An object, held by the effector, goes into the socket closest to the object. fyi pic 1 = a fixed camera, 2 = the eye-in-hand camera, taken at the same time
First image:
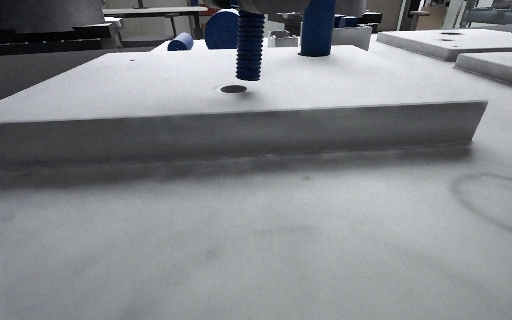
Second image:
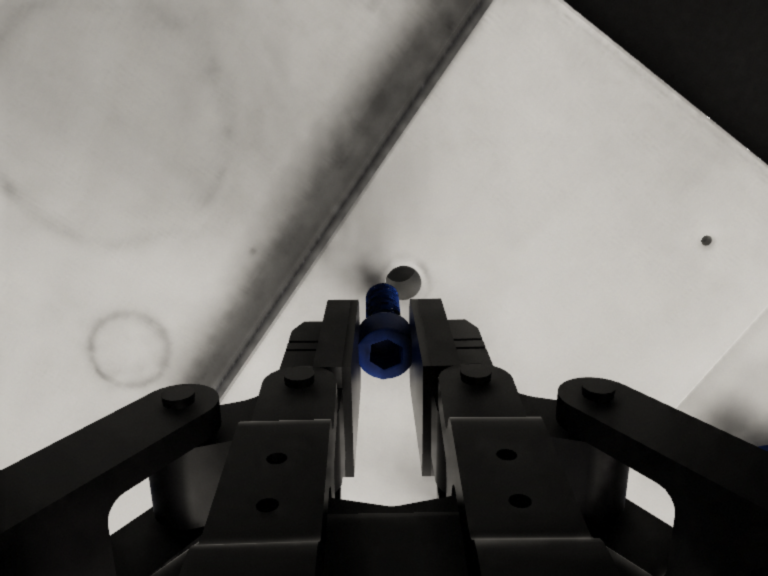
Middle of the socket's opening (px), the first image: (233, 88)
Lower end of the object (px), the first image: (247, 78)
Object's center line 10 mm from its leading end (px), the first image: (249, 45)
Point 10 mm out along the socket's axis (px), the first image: (231, 57)
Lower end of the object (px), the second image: (382, 296)
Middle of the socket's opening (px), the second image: (403, 283)
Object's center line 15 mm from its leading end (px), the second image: (383, 325)
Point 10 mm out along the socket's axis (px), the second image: (406, 296)
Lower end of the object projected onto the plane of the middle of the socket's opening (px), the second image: (381, 291)
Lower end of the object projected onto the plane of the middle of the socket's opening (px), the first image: (248, 90)
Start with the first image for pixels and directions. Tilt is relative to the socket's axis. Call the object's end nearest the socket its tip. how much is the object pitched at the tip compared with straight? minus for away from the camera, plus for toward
+3°
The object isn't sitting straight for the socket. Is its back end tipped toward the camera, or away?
Away
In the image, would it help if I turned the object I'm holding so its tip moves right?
Yes
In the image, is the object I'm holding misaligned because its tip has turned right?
No
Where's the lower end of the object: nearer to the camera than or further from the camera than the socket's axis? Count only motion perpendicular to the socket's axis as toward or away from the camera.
Nearer
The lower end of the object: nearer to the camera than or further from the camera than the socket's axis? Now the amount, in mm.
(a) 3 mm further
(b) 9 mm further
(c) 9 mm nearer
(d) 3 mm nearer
d
